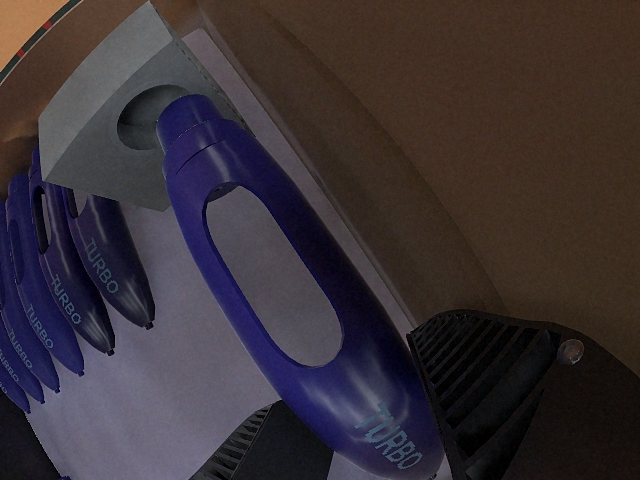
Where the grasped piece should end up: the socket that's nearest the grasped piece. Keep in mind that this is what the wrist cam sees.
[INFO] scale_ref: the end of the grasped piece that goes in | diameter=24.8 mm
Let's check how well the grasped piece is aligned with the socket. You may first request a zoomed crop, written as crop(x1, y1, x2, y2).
crop(0, 40, 340, 380)
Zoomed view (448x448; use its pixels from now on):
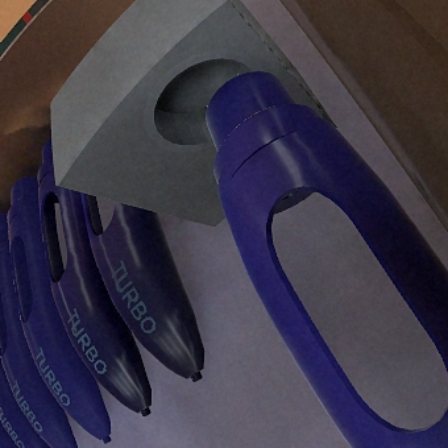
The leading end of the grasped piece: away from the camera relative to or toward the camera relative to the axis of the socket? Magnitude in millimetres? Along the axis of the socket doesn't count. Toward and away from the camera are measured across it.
away, 4.7 mm
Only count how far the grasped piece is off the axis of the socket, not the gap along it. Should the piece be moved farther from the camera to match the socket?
No
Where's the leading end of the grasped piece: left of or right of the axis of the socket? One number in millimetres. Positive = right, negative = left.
+9.7
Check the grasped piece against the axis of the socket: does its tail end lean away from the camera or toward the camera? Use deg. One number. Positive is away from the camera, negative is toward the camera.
-1
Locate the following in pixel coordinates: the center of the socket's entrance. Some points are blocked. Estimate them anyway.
[206, 104]
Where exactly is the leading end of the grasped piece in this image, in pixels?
[244, 104]
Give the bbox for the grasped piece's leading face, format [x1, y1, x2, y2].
[204, 68, 283, 135]
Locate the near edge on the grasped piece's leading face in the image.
[232, 75]
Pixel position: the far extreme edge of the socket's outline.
[223, 134]
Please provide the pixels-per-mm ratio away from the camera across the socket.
2.4
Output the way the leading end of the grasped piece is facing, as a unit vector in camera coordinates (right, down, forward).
[-0.56, -0.81, 0.15]
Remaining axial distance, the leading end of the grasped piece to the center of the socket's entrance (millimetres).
2.7 mm
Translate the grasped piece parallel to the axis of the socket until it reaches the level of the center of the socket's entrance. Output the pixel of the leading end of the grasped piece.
[241, 98]
